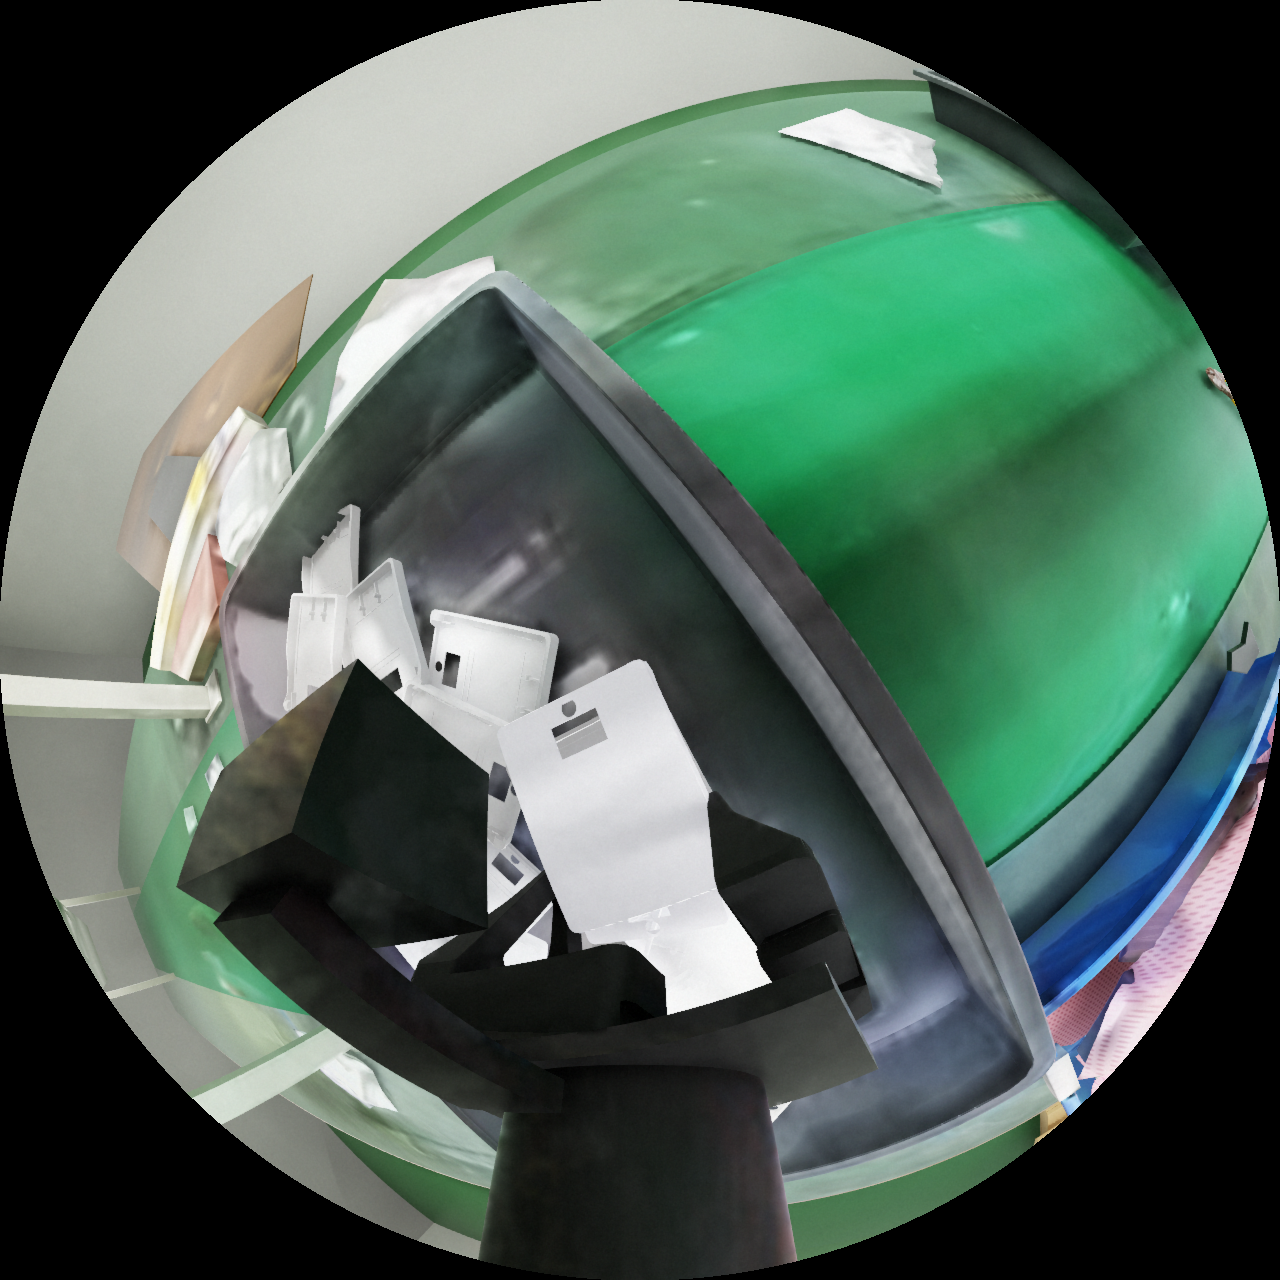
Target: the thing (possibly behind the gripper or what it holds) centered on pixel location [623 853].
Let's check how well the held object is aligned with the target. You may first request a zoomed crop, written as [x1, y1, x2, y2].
[410, 490, 930, 1010]
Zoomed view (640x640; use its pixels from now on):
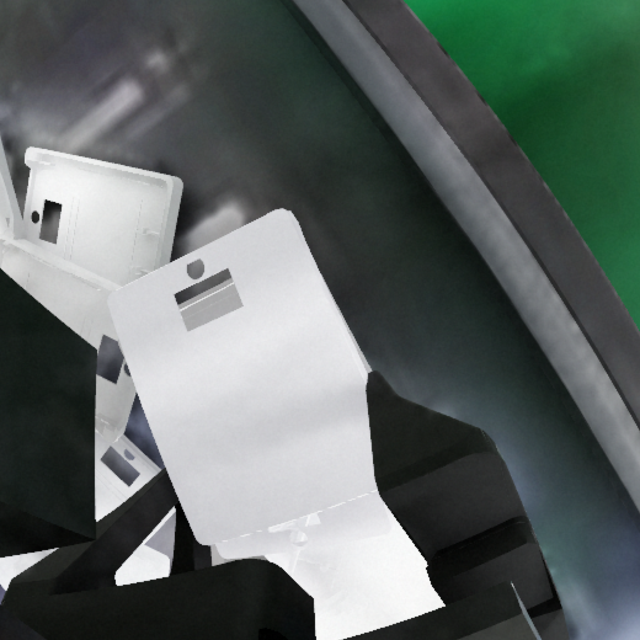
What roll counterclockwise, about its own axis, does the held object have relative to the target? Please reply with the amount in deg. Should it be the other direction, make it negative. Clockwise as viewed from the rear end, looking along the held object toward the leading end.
+7
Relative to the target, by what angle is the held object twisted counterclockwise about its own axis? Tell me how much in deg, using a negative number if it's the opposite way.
+7
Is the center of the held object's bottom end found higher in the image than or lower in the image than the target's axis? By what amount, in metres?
Higher, 0.0274 m
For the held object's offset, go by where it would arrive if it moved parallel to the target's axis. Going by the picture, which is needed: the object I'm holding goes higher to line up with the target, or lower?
lower
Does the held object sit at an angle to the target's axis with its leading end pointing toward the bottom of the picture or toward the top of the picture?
Down
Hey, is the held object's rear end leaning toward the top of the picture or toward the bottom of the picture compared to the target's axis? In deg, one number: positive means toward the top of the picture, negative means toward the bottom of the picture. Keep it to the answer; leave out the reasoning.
+12
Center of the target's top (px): (262, 447)
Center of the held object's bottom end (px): (251, 382)
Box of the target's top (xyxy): [138, 298, 396, 561]
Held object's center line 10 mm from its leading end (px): (240, 384)
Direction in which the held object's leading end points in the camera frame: [0.26, 0.28, 0.92]
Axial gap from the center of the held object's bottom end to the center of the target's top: 0.0134 m
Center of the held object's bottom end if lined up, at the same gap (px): (249, 462)
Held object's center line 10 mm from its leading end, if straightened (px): (240, 391)
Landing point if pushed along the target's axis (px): (265, 372)
